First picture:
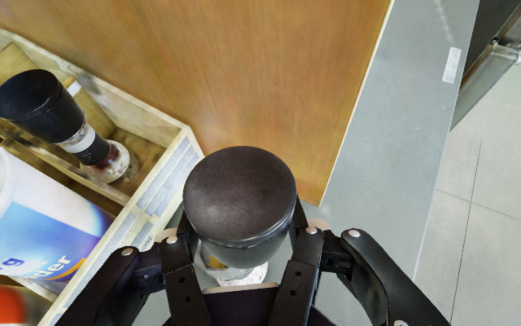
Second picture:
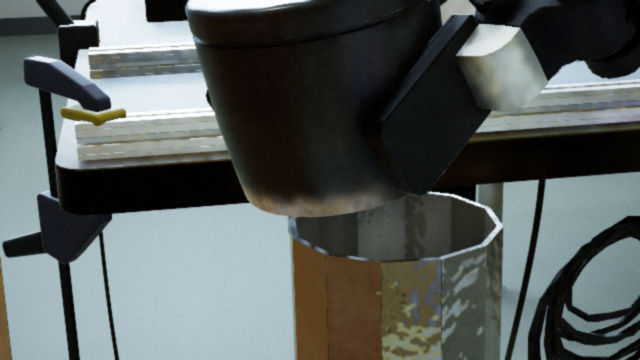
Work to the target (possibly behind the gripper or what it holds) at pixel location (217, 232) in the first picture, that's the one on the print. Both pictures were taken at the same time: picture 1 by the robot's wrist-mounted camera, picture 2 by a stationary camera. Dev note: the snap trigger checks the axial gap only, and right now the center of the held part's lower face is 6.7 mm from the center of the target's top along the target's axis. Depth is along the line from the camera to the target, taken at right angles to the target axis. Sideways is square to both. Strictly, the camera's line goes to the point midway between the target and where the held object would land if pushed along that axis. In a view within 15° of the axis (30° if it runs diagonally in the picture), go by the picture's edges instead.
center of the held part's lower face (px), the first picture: [245, 229]
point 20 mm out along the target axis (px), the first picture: [211, 224]
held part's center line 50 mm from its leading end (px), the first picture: [239, 186]
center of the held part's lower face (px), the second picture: [346, 174]
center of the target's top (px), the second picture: [394, 221]
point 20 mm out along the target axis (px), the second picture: [394, 139]
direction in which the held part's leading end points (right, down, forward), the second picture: [0.19, 0.91, 0.37]
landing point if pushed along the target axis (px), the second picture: [347, 200]
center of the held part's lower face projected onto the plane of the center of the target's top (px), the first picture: [246, 232]

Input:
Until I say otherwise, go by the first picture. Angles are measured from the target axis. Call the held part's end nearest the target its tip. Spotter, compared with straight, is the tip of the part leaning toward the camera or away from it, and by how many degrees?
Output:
Toward the camera, 7°

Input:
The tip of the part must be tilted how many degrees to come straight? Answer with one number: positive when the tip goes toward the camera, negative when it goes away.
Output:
-7°

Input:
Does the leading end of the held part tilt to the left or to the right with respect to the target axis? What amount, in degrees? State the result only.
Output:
left, 8°

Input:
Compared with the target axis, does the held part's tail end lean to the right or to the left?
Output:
right

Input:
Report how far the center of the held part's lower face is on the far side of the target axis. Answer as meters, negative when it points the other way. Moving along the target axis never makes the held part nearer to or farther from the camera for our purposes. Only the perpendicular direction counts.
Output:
-0.0105

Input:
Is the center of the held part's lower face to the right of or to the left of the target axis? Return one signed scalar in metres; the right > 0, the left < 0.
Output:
0.0162

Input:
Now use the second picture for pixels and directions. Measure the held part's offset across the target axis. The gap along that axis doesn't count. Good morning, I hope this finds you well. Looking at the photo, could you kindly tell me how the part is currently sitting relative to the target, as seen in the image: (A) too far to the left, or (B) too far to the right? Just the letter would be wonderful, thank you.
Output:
A

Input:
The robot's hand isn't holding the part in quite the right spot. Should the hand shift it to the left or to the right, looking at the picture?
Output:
It should shift it to the right.
